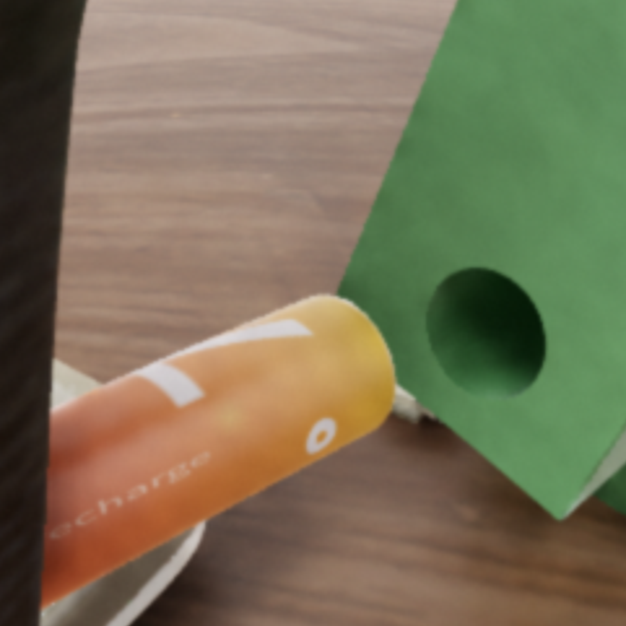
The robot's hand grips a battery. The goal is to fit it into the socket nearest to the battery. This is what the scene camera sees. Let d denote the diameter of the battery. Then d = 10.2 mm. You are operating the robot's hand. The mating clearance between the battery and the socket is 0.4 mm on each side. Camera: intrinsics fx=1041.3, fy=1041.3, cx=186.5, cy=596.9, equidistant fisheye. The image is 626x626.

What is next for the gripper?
Swing the battery's tail end 9 degrees toward the camera, pivoting on its leading end. Shift the battery 2.8 mm down in the image and 1.5 mm toward the camera. Then guide it straight in.
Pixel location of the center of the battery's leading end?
(344,362)
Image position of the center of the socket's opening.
(484,334)
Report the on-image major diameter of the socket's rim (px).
138 px
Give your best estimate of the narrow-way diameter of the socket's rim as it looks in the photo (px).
112 px
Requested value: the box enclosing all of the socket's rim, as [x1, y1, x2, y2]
[427, 267, 545, 399]
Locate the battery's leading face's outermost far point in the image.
(306,383)
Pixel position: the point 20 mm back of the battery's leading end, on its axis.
(109,475)
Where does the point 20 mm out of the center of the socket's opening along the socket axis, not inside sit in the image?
(333,414)
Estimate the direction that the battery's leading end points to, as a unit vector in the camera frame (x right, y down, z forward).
[0.78, -0.45, 0.43]
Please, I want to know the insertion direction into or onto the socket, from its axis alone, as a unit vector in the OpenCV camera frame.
[0.69, -0.44, 0.57]
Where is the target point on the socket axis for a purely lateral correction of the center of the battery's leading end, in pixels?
(378,390)
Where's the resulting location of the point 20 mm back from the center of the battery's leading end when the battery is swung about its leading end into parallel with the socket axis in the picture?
(135,465)
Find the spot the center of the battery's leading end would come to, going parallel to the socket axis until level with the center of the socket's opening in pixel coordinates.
(454,310)
